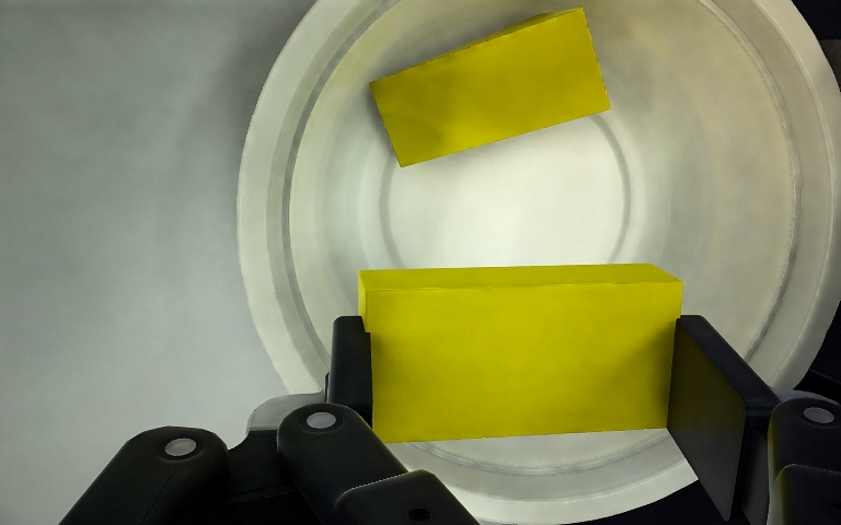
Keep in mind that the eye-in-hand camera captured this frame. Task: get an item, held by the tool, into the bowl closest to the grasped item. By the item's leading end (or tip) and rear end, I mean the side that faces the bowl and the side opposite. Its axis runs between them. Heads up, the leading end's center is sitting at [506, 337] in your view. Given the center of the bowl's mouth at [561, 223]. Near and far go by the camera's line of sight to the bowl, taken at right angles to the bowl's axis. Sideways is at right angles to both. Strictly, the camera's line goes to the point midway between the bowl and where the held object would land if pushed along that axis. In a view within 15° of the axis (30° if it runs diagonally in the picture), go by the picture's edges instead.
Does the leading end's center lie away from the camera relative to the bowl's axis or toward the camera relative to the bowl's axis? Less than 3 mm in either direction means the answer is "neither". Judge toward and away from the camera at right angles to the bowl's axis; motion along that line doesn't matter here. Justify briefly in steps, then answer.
Leading end at [506, 337], bowl at [561, 223]
Gap along the axis ≈ 35.3 mm
Pushed straight in, it lands at [472, 303]
Its miss has a component of 33.7 px toward the camera
Scale that way ≈ 4.0 px/mm
Offset = 33.7 / 4.0 = 8.4 mm
Final answer: toward
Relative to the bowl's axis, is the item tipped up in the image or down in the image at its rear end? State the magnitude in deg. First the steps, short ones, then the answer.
Leading end at [506, 337]
10 mm back along its center line: [519, 354]
If it were straight, that would be at [518, 349]
The difference has a component of 3.5 px down in the image
At about 5.25 px/mm, that's 3.5 / 5.25 = 0.7 mm
Its rear end leans asin(0.7 / 10) = 4° that way, so its leading end points up in the image
Final answer: down, 4 degrees
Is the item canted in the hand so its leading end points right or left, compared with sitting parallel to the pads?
left
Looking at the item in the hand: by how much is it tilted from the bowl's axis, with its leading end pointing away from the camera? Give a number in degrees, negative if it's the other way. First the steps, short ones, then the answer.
If it were straight, the item would be seen about 19° from end-on
It's seen about 24° from end-on
Its rear end leans 24 - 19 = 5° away from the camera, so its leading end points toward the camera
Final answer: -5
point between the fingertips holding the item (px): [511, 347]
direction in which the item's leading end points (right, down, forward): [-0.15, -0.23, 0.96]
